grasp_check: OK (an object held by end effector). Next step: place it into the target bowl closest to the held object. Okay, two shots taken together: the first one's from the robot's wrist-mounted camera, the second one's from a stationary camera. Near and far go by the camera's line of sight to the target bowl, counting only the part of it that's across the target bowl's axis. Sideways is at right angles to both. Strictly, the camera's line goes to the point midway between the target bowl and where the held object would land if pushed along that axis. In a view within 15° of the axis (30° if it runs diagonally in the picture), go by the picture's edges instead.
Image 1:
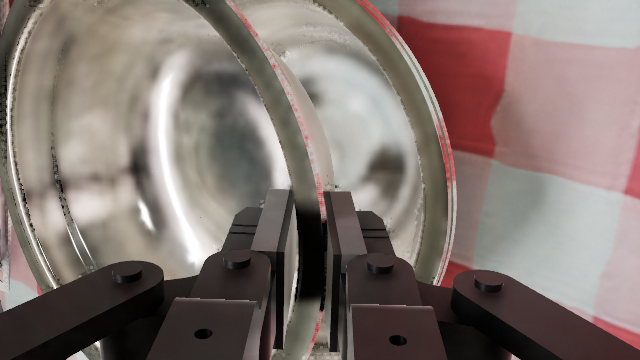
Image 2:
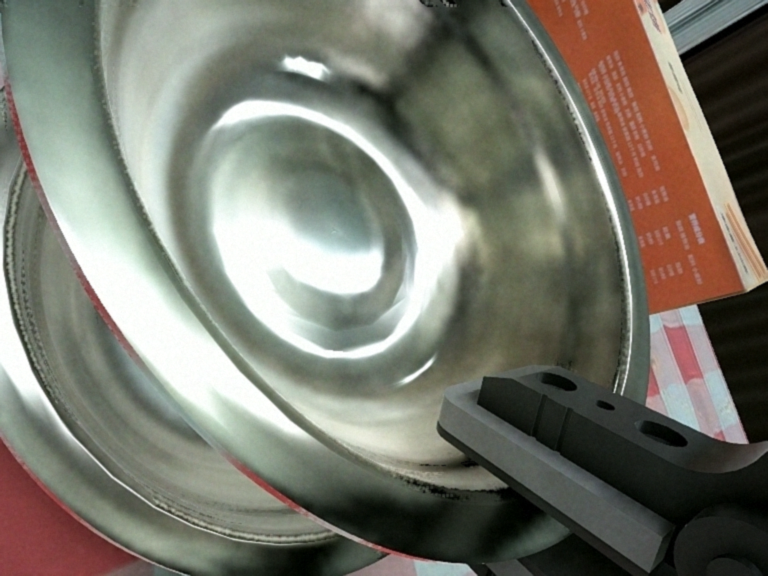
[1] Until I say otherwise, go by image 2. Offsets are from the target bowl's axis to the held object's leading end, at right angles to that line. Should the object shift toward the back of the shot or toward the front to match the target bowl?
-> Toward the front
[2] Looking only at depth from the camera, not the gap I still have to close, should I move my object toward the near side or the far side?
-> Toward the near side.
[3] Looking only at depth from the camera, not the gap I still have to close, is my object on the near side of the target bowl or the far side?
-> It's on the far side.
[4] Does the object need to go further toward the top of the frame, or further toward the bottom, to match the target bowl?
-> Further toward the bottom
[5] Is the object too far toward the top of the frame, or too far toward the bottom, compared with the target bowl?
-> Too far toward the top
